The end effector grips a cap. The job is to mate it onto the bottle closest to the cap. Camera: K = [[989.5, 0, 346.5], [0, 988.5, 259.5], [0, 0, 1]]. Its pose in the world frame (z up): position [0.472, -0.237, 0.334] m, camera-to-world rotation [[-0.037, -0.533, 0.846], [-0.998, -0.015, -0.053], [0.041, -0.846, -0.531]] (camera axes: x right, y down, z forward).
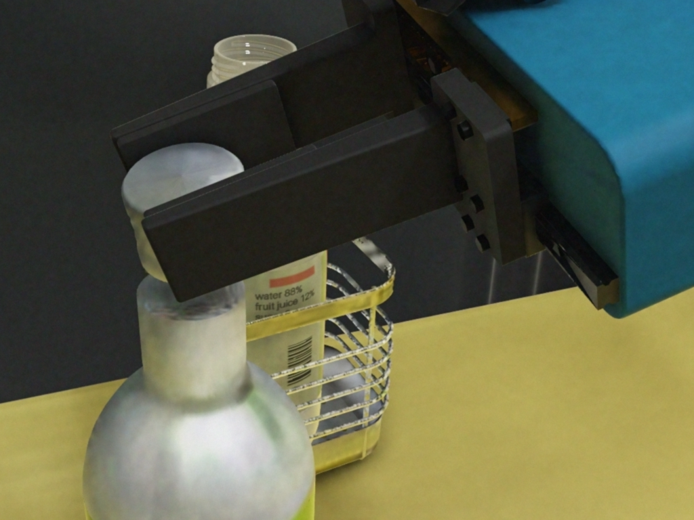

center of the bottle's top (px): [191, 290]
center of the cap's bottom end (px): [198, 248]
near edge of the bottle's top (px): [192, 322]
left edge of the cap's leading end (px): [140, 257]
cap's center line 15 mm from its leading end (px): [187, 200]
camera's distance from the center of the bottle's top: 25.2 cm
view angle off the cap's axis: 51°
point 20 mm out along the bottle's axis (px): [187, 221]
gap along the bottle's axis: 11.0 mm
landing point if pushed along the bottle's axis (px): [200, 285]
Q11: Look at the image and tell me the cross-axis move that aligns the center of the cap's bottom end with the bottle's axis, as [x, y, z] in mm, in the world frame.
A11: [-2.5, 2.1, 0.0]
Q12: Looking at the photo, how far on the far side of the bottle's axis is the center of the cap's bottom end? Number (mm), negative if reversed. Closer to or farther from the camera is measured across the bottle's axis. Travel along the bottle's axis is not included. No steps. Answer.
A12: +2.3
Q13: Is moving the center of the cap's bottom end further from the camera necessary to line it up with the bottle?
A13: no
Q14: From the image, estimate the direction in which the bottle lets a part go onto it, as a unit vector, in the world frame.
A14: [0.00, 0.00, -1.00]
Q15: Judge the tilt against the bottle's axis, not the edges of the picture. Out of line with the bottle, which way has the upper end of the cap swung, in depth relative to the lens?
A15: Toward the lens
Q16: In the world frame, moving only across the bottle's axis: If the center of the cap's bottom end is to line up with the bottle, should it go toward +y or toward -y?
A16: +y
